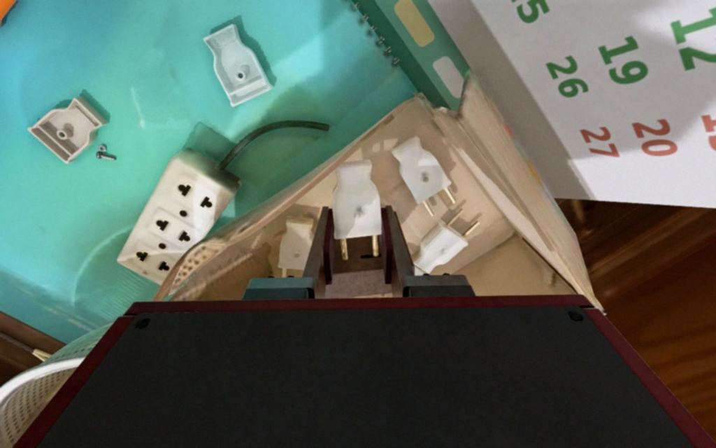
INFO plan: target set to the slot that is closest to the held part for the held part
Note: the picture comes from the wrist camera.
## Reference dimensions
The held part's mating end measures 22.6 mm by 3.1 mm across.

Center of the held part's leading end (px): (360, 257)
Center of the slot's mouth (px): (378, 255)
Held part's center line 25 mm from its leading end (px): (357, 221)
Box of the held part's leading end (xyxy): [342, 253, 378, 260]
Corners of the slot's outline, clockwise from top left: (359, 255), (396, 252), (396, 255), (360, 258)
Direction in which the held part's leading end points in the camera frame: [0.09, 0.89, 0.45]
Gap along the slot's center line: 1.7 mm
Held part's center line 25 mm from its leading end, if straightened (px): (357, 221)
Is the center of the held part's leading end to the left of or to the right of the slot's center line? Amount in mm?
11.2 mm left
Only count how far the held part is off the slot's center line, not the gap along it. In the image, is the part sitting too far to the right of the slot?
No
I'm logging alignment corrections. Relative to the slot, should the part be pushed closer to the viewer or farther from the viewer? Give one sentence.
It should be pushed farther from the viewer.
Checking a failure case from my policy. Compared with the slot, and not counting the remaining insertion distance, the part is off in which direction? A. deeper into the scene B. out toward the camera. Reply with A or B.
B
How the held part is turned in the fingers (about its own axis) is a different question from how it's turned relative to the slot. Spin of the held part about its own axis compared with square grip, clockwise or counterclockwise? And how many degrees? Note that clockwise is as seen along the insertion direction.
3° counterclockwise
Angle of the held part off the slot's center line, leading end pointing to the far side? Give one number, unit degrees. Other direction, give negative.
-1
